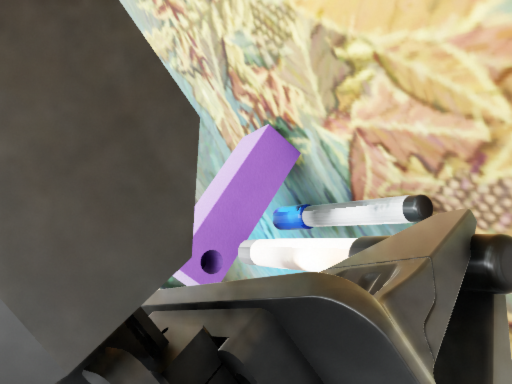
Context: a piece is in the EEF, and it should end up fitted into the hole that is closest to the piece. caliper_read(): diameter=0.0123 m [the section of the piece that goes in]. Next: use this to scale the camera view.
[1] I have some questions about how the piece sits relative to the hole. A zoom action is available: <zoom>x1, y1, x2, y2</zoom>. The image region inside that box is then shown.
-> <zoom>180, 200, 330, 350</zoom>
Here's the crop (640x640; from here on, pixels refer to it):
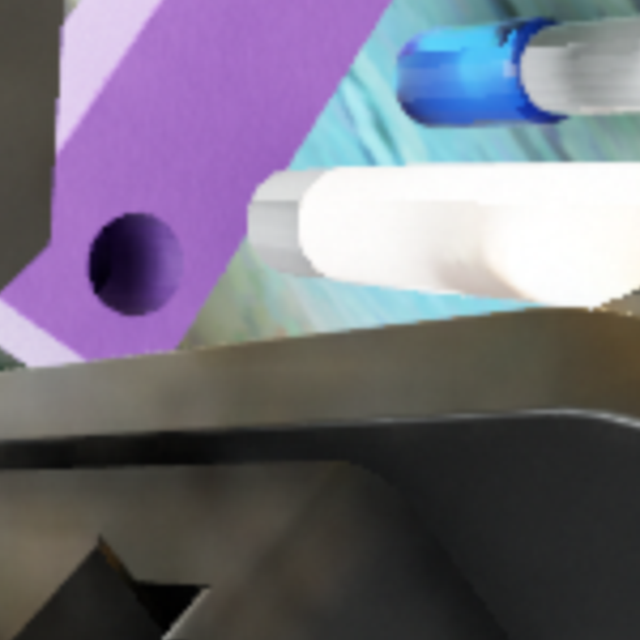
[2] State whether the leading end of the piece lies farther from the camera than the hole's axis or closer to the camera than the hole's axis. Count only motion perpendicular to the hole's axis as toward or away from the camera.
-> Farther
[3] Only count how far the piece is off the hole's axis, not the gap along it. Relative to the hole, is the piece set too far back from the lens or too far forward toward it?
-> Too far back from the lens, 5.4 mm.
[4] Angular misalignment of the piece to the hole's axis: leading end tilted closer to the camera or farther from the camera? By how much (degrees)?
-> 0°
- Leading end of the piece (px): (287, 221)
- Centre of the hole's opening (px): (136, 264)
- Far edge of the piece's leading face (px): (332, 223)
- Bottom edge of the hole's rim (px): (133, 317)
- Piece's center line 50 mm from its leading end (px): (527, 232)
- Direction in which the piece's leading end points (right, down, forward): [-0.45, 0.10, 0.89]
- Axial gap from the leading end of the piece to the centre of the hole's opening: 32.5 mm
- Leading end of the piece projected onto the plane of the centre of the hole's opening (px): (177, 220)
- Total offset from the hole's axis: 7.9 mm
